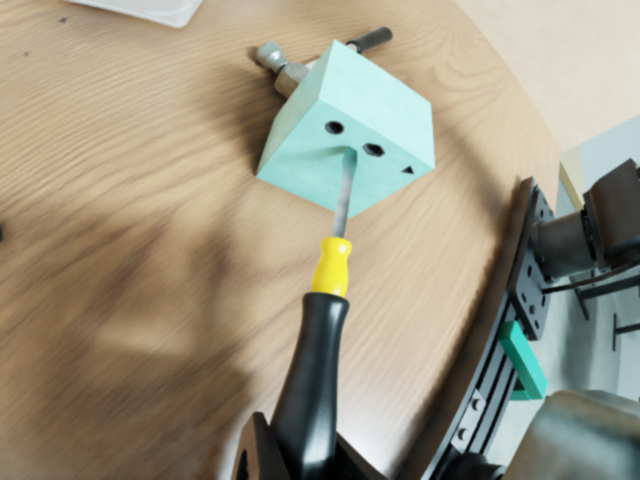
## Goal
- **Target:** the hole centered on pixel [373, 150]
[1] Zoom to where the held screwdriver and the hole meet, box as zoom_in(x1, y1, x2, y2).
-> zoom_in(300, 120, 410, 230)
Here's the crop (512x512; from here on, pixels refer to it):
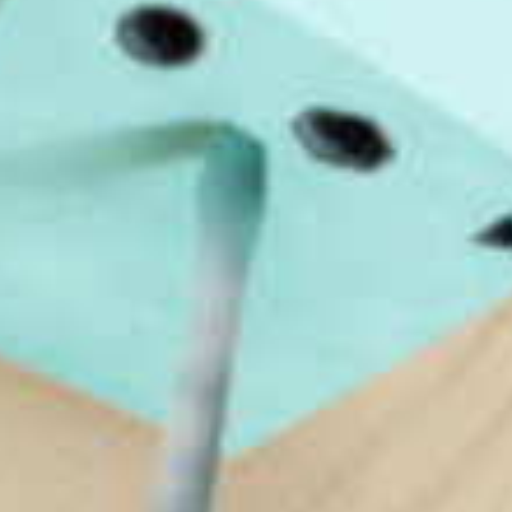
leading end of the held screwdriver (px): [242, 133]
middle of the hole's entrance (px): [344, 139]
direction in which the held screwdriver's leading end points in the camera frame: [0.18, -0.92, 0.35]
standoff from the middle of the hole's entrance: 1.2 mm
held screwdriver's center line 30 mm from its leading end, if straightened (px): [205, 391]
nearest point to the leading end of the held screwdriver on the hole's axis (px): [343, 148]
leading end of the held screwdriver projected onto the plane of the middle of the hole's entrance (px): [244, 124]
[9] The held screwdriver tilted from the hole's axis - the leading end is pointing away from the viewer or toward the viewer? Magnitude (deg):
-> toward, 4 deg
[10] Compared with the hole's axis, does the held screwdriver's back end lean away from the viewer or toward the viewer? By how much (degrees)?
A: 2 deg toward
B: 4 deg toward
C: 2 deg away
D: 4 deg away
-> D
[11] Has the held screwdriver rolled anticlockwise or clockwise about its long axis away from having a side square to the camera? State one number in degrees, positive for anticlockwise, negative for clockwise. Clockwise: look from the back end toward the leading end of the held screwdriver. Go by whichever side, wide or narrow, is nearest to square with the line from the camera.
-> -34
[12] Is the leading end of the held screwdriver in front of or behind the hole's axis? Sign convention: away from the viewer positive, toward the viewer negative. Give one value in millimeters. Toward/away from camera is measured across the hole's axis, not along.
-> -0.4
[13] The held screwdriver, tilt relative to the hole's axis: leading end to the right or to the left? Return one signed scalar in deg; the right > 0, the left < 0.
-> 1
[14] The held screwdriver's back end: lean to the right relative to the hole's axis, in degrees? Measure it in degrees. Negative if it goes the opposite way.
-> -1
